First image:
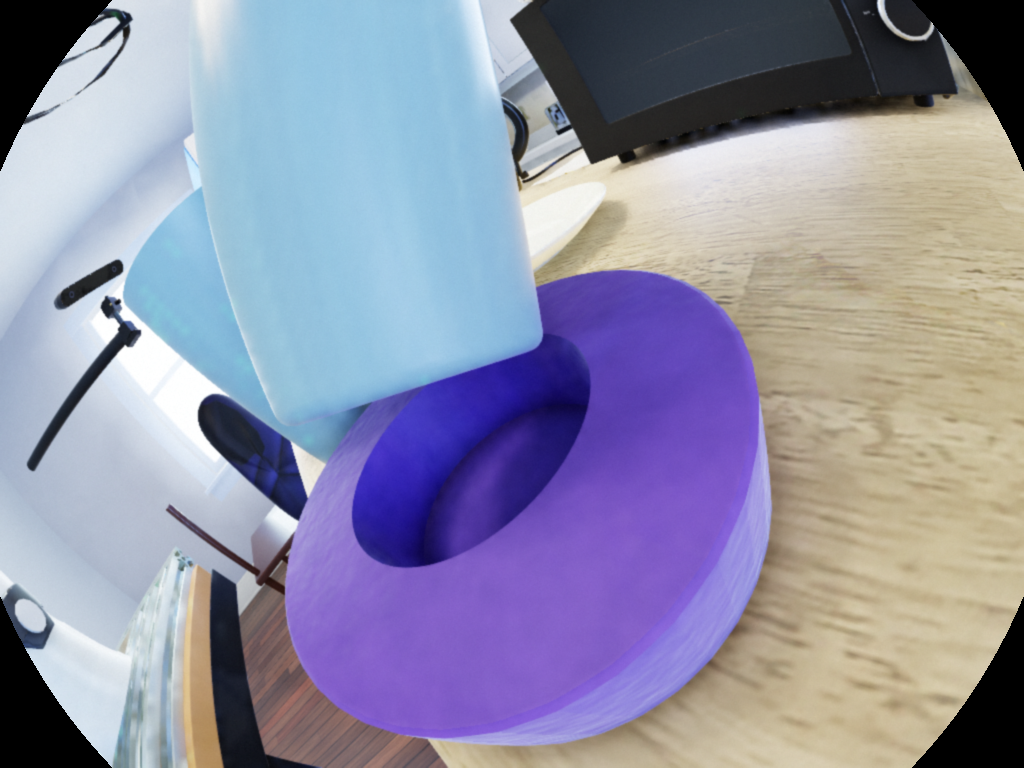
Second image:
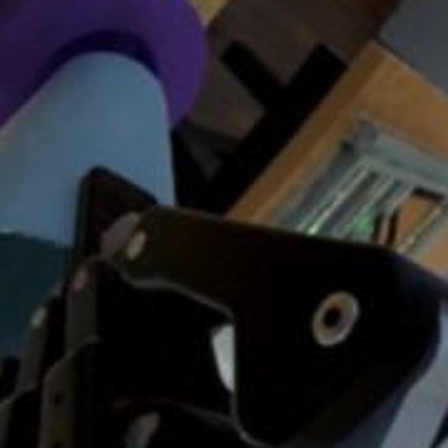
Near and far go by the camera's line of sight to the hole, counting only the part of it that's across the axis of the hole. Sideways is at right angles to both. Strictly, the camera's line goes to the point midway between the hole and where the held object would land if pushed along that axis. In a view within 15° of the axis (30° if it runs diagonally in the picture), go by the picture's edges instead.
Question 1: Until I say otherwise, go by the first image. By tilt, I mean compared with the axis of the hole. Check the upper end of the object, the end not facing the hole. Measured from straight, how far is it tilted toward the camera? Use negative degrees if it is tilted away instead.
-19°

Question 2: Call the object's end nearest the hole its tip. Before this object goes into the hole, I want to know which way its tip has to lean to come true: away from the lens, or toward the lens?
Away from the lens

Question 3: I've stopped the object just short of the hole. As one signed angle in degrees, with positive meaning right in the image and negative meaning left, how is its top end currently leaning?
25°

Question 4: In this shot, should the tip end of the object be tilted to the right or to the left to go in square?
It should be tilted to the right.

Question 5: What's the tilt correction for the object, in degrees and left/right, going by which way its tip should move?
25° right
